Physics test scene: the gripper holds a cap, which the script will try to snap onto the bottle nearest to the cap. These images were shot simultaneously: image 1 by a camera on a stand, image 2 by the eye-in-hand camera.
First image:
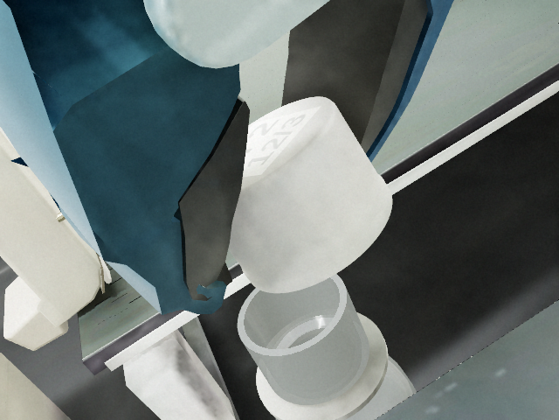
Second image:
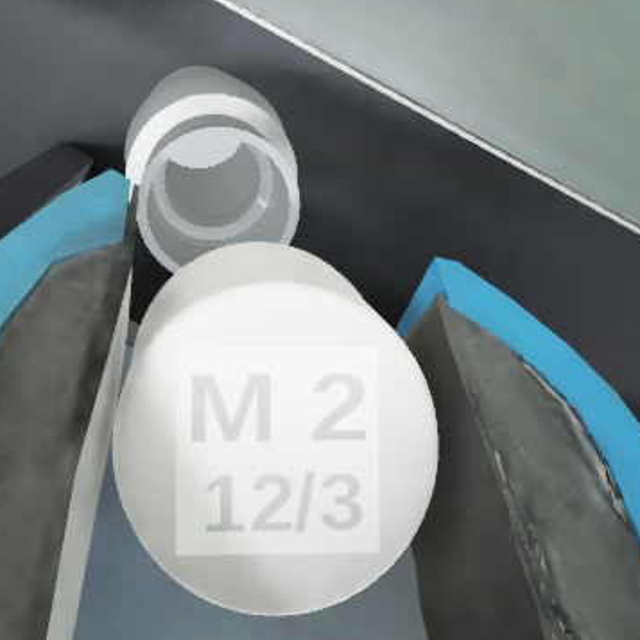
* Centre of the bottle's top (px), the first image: [290, 307]
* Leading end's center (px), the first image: [316, 231]
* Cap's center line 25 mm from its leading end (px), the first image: [262, 152]
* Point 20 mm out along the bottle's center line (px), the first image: [265, 259]
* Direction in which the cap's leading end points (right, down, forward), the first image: [0.52, 0.74, 0.42]
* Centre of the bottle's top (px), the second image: [218, 207]
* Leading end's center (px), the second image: [257, 366]
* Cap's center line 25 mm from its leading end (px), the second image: [275, 441]
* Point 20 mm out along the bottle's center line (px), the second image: [225, 238]
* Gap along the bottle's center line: 30.2 mm
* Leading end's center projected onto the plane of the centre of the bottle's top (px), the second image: [239, 290]
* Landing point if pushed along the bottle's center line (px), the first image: [350, 310]
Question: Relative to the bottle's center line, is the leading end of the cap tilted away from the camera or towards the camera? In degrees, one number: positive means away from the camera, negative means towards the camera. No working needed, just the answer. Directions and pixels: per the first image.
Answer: -7
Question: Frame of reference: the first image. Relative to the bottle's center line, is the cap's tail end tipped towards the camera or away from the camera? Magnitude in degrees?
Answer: Away, 7°
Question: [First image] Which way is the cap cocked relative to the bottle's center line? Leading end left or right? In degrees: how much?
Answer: Right, 9°
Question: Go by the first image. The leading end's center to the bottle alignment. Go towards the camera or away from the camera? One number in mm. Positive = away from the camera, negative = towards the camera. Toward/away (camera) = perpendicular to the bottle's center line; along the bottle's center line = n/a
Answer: 12.0
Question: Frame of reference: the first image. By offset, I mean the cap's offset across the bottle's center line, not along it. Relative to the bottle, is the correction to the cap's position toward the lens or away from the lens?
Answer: Away from the lens
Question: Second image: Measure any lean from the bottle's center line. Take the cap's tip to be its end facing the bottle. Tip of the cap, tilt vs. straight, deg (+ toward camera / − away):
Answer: -12°
